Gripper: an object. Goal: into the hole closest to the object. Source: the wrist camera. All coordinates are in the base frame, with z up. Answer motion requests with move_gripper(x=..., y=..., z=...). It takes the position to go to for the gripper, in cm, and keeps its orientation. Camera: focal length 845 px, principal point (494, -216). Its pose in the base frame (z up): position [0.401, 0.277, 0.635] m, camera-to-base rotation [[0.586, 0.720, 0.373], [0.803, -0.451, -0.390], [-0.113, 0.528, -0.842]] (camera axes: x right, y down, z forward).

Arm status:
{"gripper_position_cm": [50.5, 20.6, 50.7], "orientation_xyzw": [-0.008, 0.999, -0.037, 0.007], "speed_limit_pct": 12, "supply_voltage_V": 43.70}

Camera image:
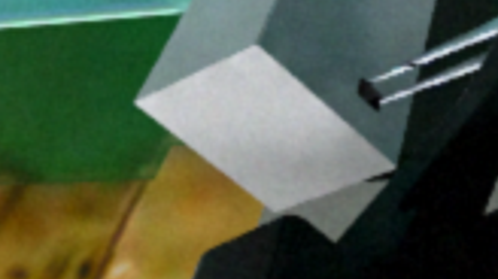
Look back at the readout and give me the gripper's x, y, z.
[50.5, 20.6, 50.7]
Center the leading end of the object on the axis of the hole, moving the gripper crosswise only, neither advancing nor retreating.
move_gripper(x=50.6, y=20.6, z=50.6)
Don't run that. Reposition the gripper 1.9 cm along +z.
move_gripper(x=50.5, y=20.6, z=52.6)
